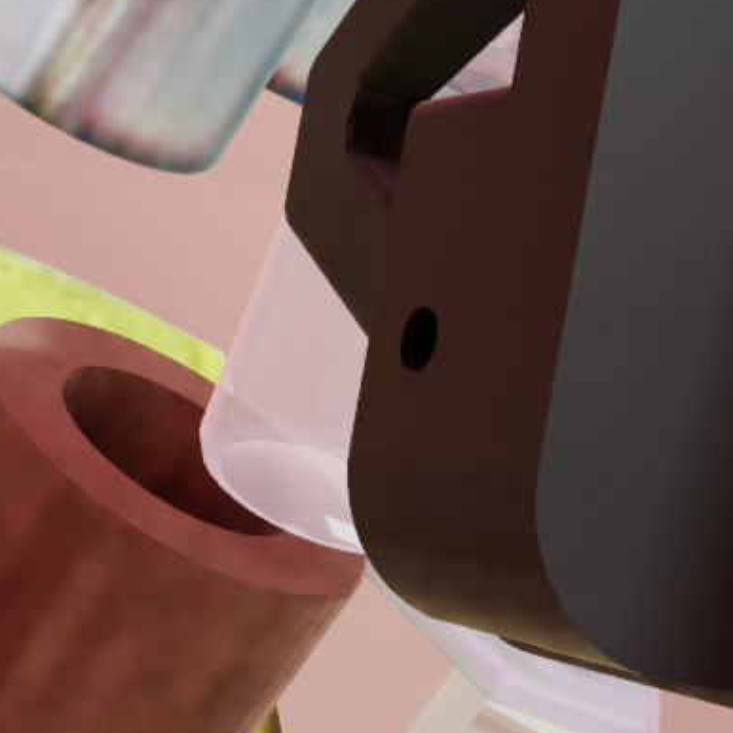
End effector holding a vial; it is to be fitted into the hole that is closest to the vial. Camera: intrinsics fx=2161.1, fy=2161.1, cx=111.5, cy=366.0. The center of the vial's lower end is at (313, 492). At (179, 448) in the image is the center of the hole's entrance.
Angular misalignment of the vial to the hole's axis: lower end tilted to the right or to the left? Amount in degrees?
10.7° right

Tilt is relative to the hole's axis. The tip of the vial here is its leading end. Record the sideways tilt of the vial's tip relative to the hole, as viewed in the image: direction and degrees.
Right, 10.7°

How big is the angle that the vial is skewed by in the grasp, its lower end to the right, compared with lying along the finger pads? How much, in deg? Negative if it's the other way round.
0.3
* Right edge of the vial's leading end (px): (429, 545)
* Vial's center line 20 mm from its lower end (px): (396, 297)
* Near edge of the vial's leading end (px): (288, 540)
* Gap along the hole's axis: 3.5 mm
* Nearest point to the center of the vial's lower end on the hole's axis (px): (199, 418)
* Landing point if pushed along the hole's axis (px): (292, 522)
